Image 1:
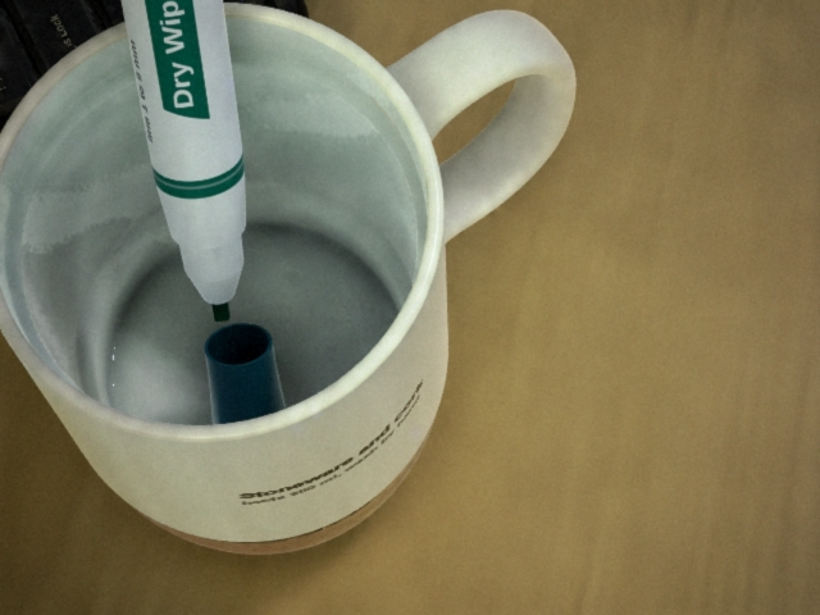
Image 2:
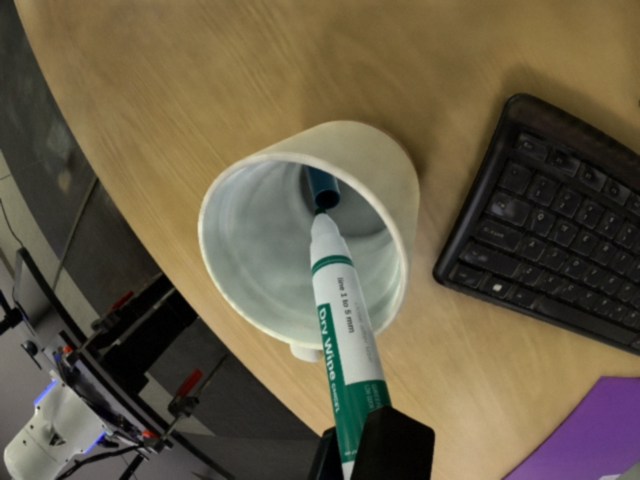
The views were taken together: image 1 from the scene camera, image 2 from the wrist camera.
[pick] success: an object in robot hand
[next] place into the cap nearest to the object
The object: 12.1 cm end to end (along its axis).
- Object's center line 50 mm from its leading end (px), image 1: (191, 117)
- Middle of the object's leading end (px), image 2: (321, 208)
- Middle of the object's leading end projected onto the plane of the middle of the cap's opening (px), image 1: (230, 366)
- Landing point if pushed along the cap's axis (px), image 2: (317, 192)
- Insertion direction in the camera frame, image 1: [0.07, 0.78, 0.63]
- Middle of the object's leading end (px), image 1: (223, 321)

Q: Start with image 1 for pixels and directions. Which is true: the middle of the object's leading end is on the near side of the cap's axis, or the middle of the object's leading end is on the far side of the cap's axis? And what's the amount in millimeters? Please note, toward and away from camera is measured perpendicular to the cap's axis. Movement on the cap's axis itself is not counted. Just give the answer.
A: Near side, 6.8 mm

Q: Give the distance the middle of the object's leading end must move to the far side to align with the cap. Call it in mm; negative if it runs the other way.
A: 6.8

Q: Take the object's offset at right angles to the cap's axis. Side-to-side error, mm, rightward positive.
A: -2.3 mm
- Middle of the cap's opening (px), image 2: (327, 199)
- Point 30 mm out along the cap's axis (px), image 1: (220, 230)
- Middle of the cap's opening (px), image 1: (238, 344)
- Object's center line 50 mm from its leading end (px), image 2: (340, 294)
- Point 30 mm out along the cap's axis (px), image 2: (337, 240)

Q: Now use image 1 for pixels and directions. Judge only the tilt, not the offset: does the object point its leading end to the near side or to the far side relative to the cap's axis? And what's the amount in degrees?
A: 0°

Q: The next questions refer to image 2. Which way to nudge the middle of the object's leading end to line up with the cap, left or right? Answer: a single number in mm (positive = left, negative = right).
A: -4.1

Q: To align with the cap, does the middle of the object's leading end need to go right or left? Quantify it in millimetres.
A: Right, 4.1 mm
